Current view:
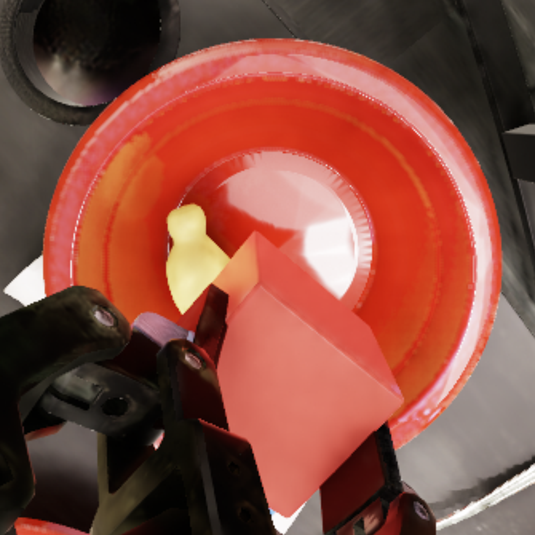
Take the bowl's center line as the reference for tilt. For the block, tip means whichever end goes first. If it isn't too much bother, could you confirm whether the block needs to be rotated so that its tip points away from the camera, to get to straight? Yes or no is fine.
Yes

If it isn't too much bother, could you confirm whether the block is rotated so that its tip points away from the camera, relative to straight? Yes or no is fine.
No

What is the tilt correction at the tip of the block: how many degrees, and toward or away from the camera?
4° away from the camera

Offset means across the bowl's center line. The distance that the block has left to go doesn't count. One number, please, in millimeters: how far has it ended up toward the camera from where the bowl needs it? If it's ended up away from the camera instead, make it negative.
-5.0 mm

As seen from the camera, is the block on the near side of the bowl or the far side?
far

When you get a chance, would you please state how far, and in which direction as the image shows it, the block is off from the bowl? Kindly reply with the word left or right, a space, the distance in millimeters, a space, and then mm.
left 3.5 mm

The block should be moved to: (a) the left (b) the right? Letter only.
b
